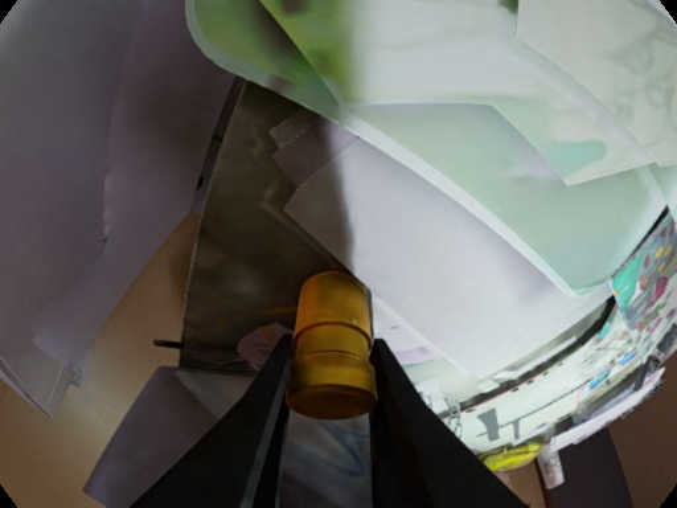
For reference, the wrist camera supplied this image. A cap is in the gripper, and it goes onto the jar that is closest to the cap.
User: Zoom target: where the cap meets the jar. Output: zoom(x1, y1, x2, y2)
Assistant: zoom(240, 310, 390, 460)
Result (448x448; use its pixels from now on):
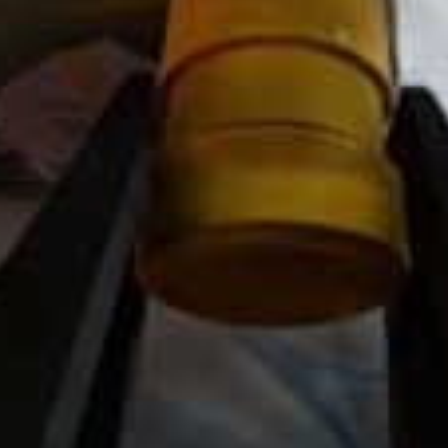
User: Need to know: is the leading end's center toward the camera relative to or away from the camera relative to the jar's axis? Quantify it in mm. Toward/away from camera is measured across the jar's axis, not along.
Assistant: Away, 2 mm
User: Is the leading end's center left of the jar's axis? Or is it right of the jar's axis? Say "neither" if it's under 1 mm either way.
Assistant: neither
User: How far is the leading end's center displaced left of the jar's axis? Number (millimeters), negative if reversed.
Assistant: 0
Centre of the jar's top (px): (274,182)
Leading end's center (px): (273,195)
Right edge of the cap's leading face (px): (401,195)
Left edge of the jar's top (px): (161,178)
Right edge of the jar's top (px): (387,182)
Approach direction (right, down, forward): [0.00, -0.58, 0.81]
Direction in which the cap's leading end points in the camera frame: [0.00, -0.58, 0.82]
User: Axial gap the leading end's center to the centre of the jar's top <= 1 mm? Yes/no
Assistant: Yes
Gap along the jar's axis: 1 mm
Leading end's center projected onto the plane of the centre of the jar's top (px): (273,192)
